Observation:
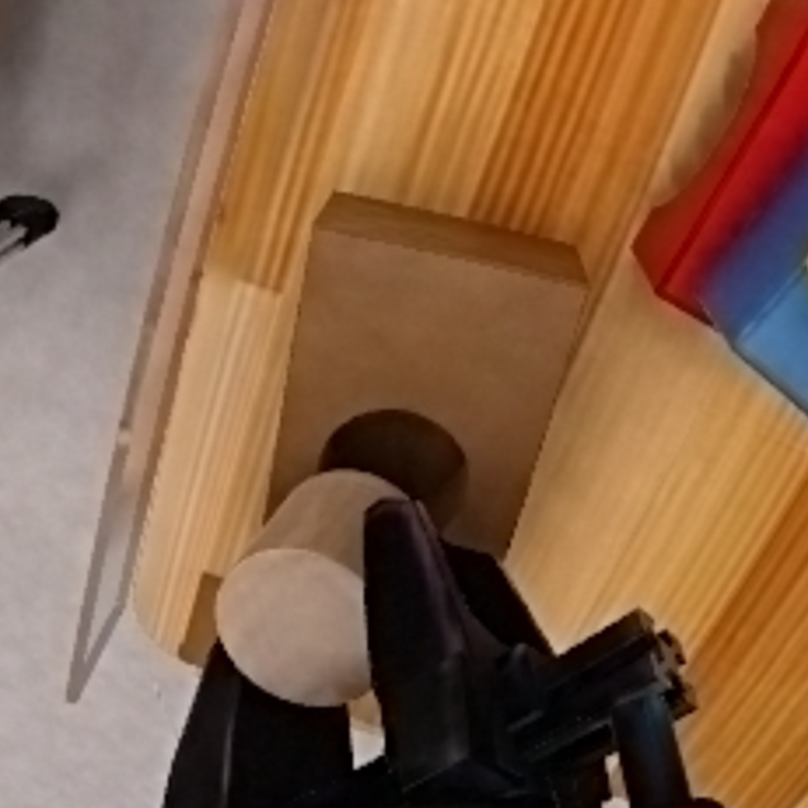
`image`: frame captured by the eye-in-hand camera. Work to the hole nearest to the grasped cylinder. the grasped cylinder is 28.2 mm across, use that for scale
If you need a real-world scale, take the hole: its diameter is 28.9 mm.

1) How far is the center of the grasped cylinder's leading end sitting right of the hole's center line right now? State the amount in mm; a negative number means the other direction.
-4.7

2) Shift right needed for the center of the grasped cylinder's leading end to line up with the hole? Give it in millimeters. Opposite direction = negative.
4.7

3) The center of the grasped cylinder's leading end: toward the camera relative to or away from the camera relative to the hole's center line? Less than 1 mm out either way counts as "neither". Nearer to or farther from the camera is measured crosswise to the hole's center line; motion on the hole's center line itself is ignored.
Away

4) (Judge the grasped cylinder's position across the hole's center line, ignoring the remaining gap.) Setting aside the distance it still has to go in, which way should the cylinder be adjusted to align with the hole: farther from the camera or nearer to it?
Nearer

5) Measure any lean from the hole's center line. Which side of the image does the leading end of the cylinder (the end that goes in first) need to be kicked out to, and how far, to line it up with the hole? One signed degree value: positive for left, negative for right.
9°

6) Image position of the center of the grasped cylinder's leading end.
(353, 542)

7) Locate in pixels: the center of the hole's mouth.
(392, 478)

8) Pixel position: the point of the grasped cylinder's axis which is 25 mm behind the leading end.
(310, 615)

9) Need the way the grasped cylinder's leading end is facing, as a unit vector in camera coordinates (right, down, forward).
[0.30, -0.40, 0.86]

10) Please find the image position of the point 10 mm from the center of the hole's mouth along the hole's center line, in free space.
(388, 505)

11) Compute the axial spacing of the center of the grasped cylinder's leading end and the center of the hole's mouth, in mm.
16.7 mm

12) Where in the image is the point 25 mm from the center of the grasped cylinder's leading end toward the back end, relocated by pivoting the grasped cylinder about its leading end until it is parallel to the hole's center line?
(334, 630)

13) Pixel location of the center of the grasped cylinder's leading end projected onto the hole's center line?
(384, 525)

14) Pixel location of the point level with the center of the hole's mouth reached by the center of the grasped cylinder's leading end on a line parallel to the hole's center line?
(364, 495)
